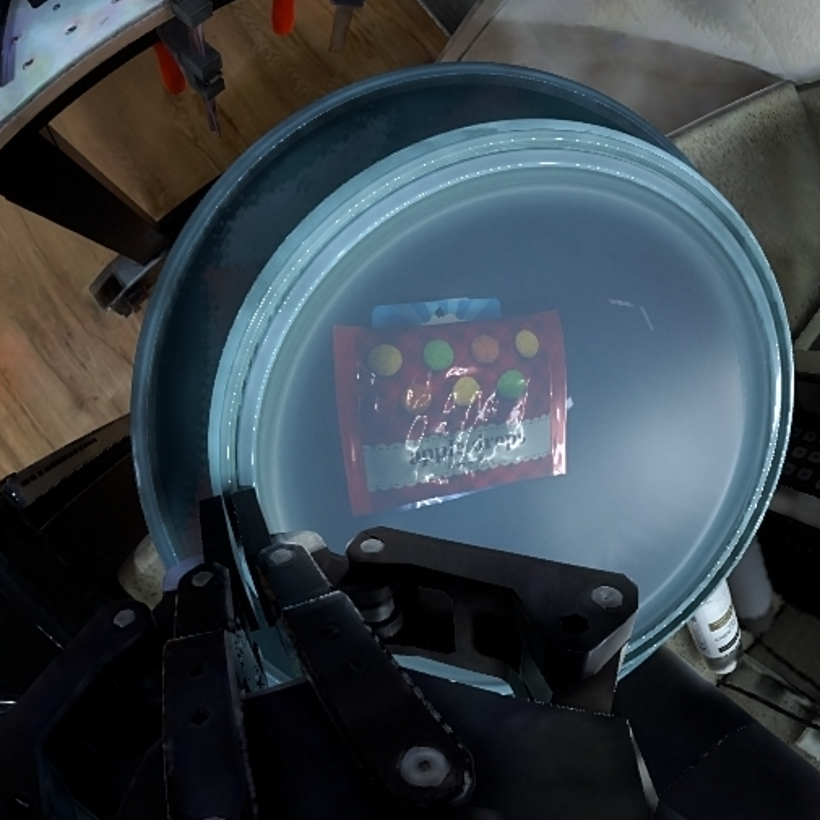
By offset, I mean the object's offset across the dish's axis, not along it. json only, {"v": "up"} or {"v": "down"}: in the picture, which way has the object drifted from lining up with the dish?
{"v": "down"}

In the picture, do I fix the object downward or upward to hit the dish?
Fix it upward in the picture.

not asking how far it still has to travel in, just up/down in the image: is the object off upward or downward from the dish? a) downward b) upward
a

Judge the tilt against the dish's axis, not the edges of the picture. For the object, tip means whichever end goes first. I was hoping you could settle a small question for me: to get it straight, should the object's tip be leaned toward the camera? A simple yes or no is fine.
Yes

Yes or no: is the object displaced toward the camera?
Yes

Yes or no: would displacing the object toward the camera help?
No

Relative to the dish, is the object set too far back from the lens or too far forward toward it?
Too far forward toward the lens, 6 mm.

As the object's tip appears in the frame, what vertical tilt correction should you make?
Tip tilted down

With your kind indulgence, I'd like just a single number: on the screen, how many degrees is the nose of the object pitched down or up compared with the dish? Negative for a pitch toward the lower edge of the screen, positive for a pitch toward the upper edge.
+10°

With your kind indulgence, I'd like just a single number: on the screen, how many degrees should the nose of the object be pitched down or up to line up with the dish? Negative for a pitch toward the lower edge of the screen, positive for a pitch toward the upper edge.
-10°
